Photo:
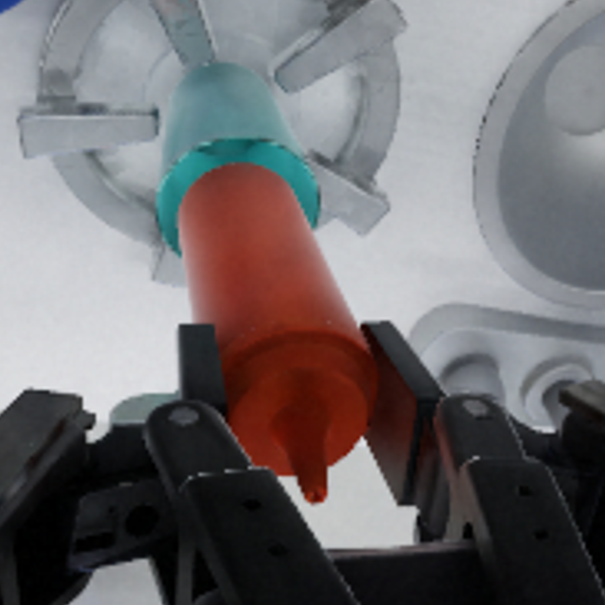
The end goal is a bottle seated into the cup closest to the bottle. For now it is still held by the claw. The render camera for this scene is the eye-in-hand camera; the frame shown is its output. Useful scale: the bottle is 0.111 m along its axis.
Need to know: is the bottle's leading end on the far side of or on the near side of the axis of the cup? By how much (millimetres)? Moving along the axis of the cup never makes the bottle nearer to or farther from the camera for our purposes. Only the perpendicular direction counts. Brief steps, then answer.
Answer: Leading end at [238, 219], cup at [238, 209]
Gap along the axis ≈ 4.7 mm
Pushed straight in, it lands at [237, 210]
Its miss has a component of 0.9 px to the far side
Scale that way ≈ 2.97 px/mm
Offset = 0.9 / 2.97 = 0.3 mm
Answer: far side, 0.3 mm
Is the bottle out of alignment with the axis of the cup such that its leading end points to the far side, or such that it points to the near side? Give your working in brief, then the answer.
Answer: If it were straight, the bottle would be seen about 33° from end-on
It's seen about 26° from end-on
Its rear end leans 33 - 26 = 7° to the near side, so its leading end points to the far side
Answer: far side
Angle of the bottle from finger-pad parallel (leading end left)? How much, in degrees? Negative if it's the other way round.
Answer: 1
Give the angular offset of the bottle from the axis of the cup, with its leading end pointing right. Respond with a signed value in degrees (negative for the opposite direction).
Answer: -4
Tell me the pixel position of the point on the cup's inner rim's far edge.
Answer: [248, 273]
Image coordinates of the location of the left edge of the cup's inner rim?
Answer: [159, 222]
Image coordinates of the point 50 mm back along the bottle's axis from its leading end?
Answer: [267, 311]
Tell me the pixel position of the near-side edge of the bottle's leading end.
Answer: [229, 162]
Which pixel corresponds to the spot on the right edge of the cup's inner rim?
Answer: [317, 198]
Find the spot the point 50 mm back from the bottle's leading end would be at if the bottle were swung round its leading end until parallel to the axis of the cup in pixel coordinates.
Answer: [256, 336]
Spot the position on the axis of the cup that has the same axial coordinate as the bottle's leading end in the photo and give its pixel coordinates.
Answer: [239, 218]
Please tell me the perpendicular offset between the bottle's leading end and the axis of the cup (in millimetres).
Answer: 0.4 mm
